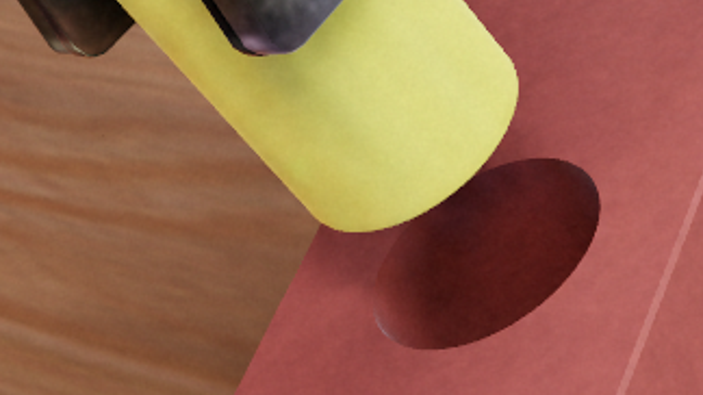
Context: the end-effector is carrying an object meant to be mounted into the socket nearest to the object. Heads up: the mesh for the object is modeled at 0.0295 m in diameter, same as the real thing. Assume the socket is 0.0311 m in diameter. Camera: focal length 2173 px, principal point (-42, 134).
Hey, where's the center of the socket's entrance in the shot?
(482, 251)
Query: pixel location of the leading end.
(409, 135)
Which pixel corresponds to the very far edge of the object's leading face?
(367, 83)
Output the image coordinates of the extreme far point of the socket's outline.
(440, 196)
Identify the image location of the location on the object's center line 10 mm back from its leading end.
(362, 81)
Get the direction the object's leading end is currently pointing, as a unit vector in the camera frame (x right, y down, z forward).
[0.64, 0.63, 0.44]
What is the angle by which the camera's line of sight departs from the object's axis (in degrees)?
56
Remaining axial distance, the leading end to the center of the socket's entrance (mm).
17.6 mm
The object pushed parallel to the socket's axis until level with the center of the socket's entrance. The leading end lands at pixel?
(485, 234)
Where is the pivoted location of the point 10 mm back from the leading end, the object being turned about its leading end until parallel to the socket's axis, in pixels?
(364, 77)
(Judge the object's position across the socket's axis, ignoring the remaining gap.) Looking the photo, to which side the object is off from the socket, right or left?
Right
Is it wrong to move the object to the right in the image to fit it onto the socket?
Yes
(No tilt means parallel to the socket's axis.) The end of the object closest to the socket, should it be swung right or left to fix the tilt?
It should be swung left.
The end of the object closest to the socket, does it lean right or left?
It leans right.
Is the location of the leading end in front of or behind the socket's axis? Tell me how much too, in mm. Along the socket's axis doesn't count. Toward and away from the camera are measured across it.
2.7 mm behind
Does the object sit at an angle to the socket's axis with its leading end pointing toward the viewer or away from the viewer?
away
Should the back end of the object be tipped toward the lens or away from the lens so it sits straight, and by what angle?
Away from the lens, 3°
